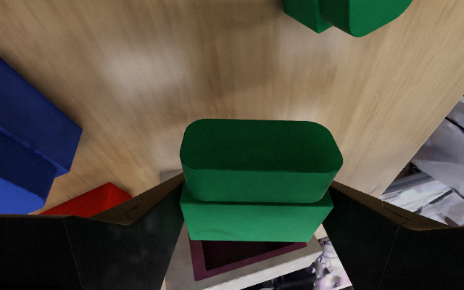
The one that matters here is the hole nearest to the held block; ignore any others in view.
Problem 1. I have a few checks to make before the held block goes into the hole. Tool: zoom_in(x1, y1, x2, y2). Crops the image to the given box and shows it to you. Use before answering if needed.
zoom_in(120, 60, 350, 290)
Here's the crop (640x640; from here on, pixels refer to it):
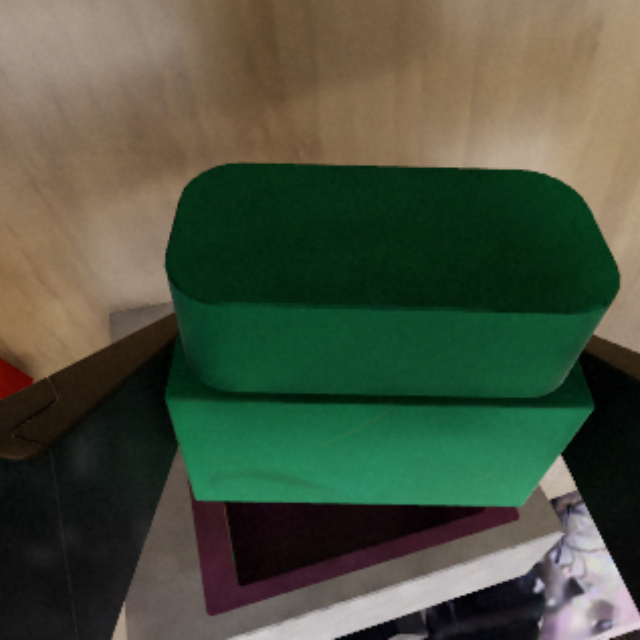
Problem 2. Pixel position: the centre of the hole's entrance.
(346, 480)
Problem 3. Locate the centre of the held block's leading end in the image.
(355, 427)
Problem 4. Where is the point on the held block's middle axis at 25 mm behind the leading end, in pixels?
(366, 360)
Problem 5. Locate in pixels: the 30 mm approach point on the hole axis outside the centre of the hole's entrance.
(355, 429)
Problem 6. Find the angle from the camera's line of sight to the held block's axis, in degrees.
27
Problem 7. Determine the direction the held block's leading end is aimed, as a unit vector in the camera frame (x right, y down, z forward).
[-0.02, 0.71, 0.71]
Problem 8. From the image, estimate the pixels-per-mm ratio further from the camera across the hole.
3.7
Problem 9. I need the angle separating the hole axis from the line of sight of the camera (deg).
23
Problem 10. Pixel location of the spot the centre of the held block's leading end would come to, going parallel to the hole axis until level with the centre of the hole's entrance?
(342, 507)
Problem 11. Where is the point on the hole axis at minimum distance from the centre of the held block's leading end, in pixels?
(360, 396)
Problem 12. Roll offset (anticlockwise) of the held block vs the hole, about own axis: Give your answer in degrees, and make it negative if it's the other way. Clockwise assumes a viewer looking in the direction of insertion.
-16
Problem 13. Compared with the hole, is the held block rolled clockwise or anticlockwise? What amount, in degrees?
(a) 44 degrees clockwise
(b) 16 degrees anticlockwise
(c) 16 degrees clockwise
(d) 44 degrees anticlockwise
c
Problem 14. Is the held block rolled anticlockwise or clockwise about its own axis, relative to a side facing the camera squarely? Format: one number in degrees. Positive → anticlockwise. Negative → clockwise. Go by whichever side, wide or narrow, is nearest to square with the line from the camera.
11
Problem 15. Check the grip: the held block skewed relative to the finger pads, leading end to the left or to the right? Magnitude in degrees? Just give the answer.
0 degrees
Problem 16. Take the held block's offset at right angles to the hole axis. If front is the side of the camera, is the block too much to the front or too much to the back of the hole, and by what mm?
Too much to the front, 7.1 mm.
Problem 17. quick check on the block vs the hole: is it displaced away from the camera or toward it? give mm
toward the camera, 7.1 mm
